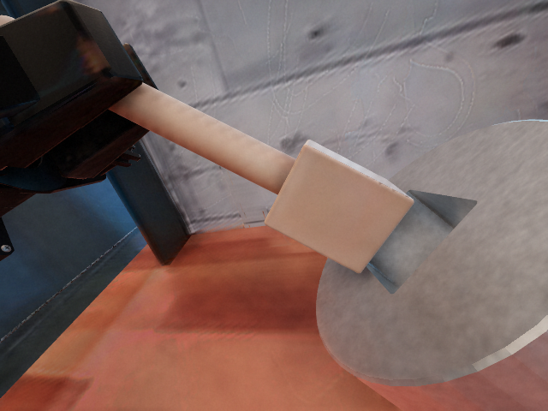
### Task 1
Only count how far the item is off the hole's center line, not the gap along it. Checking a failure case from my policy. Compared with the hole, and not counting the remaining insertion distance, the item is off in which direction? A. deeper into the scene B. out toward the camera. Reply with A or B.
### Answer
A
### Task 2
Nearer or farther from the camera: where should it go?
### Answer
nearer
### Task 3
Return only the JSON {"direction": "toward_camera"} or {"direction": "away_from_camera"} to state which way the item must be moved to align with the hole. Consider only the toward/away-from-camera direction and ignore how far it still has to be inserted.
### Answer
{"direction": "toward_camera"}
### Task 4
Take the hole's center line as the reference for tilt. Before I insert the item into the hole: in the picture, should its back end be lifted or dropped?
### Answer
Lifted
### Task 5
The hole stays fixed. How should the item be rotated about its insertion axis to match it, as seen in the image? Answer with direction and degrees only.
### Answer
counterclockwise 13 degrees
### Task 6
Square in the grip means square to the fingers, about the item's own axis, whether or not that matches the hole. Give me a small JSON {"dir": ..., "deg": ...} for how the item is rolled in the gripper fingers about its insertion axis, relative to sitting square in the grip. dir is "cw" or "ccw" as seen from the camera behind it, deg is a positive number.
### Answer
{"dir": "cw", "deg": 18}
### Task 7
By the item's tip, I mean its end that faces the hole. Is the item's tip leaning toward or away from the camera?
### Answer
It's leaning toward the camera.
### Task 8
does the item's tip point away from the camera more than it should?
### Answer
no
